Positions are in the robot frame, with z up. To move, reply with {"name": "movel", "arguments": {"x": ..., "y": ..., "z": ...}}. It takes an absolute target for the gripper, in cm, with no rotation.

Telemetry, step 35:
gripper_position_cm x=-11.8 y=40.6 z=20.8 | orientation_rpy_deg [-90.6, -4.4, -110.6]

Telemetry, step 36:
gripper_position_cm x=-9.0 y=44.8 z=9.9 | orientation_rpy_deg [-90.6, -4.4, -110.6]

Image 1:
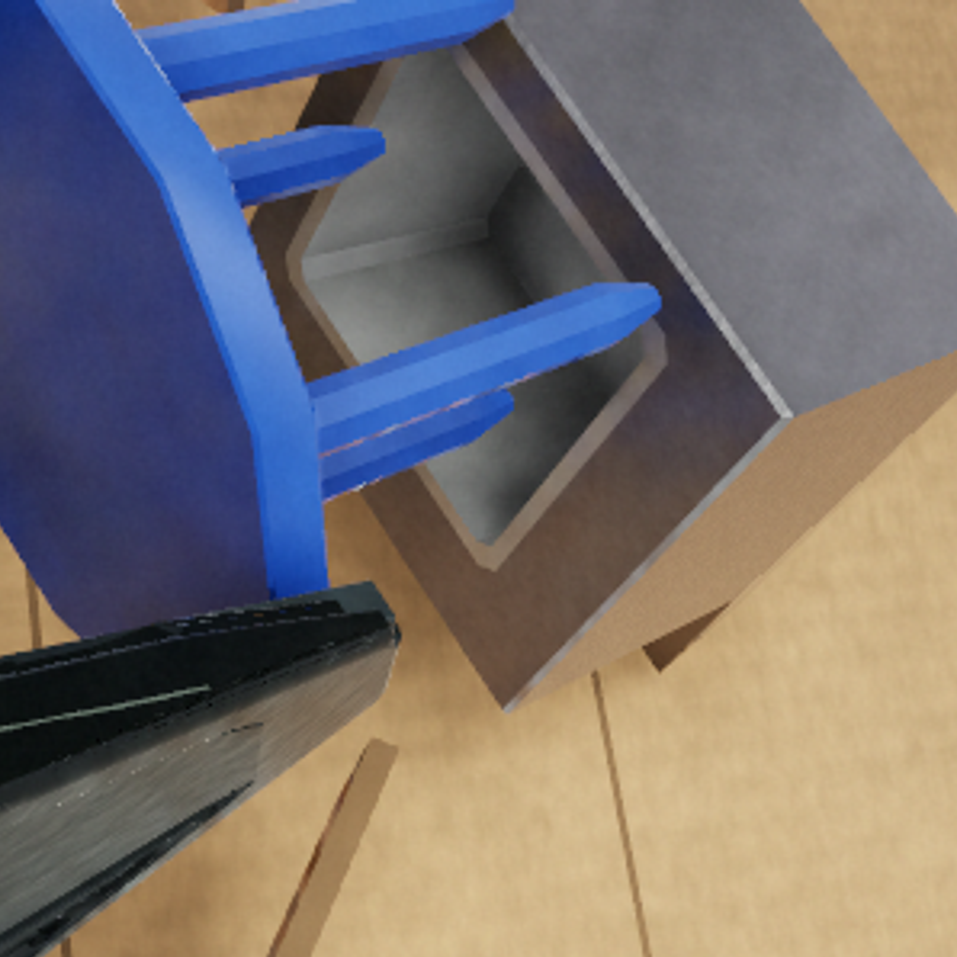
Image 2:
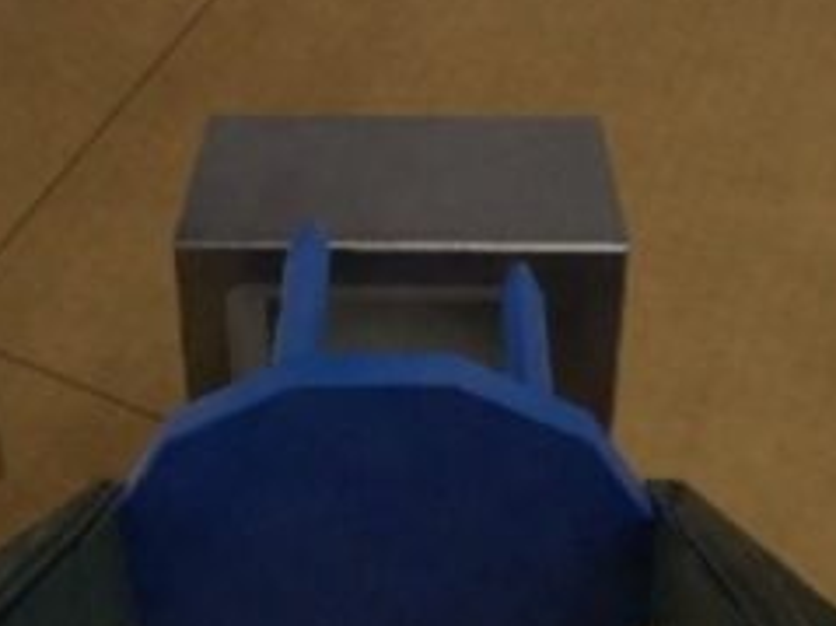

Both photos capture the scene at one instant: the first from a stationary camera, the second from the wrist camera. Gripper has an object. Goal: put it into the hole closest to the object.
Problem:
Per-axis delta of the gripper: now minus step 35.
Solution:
x=2.8 y=4.2 z=-10.9
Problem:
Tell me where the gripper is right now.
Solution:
x=-9.0 y=44.8 z=9.9
